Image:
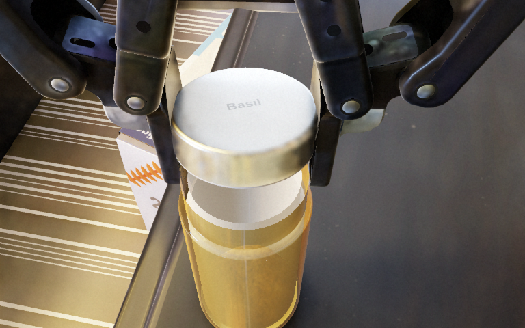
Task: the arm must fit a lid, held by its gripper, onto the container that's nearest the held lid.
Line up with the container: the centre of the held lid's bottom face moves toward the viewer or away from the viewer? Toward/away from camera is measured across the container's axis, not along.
toward

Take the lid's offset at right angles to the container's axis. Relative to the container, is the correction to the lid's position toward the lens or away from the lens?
Toward the lens

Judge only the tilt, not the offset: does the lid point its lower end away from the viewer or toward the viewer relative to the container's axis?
toward

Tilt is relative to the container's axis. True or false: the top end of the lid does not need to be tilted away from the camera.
True
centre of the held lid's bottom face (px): (244,139)
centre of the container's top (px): (245,195)
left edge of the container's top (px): (179,198)
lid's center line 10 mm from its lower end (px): (244,113)
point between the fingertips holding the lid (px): (246,167)
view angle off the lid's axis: 51°
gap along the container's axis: 14.1 mm
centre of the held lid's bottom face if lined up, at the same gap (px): (244,168)
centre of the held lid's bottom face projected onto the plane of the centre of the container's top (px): (245,167)
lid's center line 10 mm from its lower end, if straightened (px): (243,117)
